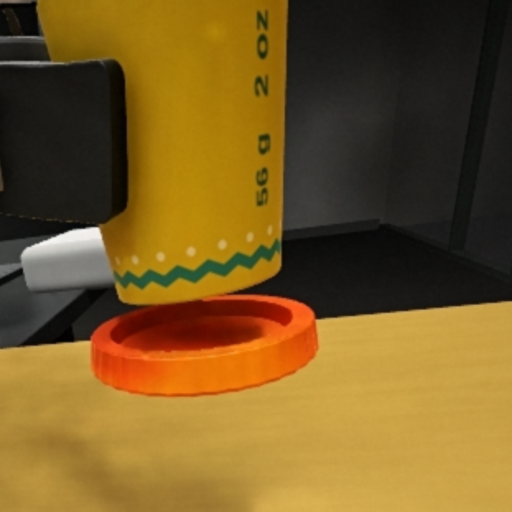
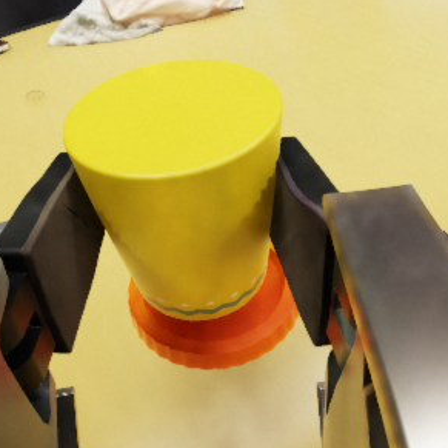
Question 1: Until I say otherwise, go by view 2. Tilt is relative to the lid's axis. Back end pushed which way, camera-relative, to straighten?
Away from the camera.
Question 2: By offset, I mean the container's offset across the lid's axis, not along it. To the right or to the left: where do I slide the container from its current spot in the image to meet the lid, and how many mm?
To the right, 2.2 mm
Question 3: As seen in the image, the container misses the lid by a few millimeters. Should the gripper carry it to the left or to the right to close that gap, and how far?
To the right, 2.2 mm
